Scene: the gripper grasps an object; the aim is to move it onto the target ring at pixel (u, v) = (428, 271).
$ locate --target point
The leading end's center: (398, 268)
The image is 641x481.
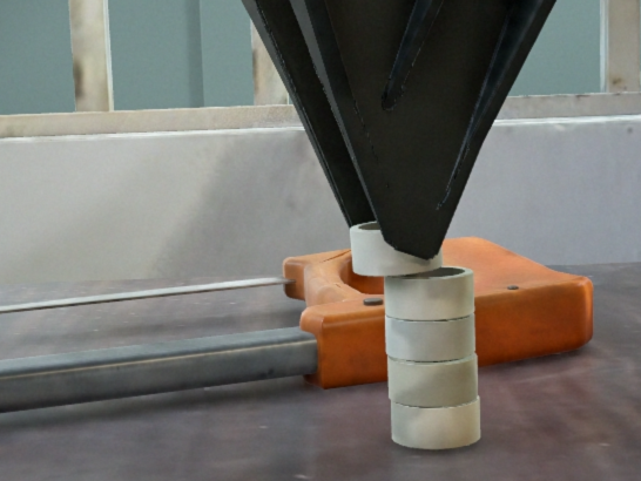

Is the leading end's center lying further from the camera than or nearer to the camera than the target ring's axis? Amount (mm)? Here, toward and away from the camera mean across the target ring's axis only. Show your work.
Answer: Leading end at (398, 268), target ring at (428, 271)
Gap along the axis ≈ 1.3 mm
Pushed straight on, it lands at (398, 274)
Its miss has a component of 1.5 px nearer to the camera
Scale that way ≈ 0.62 px/mm
Offset = 1.5 / 0.62 = 2.4 mm
So: Nearer, 2.4 mm

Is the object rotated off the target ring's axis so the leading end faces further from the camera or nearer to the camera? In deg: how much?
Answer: Further, 1°

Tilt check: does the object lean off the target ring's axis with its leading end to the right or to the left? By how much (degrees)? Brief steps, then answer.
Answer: Leading end at (398, 268)
10 mm back along its center line: (394, 226)
If it were straight, that would be at (397, 225)
The difference has a component of 2.3 px to the left
At about 4.29 px/mm, that's 2.3 / 4.29 = 0.5 mm
Its tail end leans asin(0.5 / 10) = 3° that way, so its leading end points to the right
So: Right, 3°

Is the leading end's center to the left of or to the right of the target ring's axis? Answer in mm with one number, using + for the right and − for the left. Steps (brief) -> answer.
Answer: Leading end at (398, 268), target ring at (428, 271)
Gap along the axis ≈ 1.3 mm
Pushed straight on, it lands at (398, 274)
Its miss has a component of 30.5 px to the left
Scale that way ≈ 4.25 px/mm
Offset = 30.5 / 4.25 = 7.2 mm
So: -7.2
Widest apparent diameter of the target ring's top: 89 px
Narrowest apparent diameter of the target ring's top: 13 px
